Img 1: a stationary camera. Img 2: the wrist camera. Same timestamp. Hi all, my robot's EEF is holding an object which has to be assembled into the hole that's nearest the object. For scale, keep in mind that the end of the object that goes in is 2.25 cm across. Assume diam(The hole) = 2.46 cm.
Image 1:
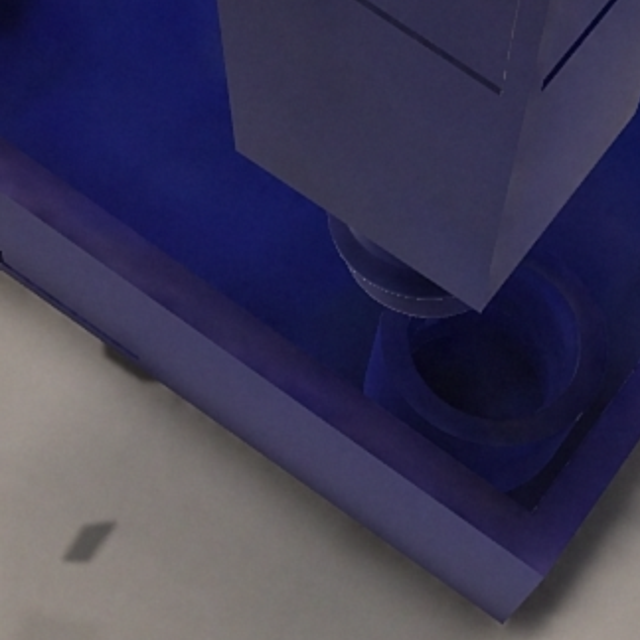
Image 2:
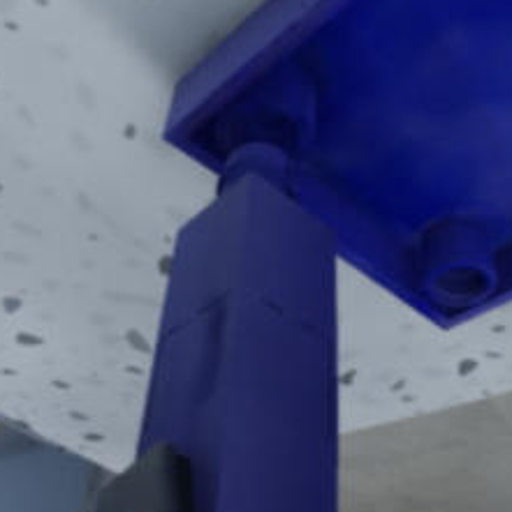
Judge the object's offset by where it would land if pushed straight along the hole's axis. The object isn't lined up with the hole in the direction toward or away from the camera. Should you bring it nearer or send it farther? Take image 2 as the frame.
Farther
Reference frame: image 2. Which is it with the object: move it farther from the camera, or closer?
Move it farther from the camera, 13.5 mm.
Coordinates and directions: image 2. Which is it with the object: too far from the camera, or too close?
Too close to the camera, 13.5 mm.
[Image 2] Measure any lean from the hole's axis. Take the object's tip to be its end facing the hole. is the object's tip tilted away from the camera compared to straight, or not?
yes
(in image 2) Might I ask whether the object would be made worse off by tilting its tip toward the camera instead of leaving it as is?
No
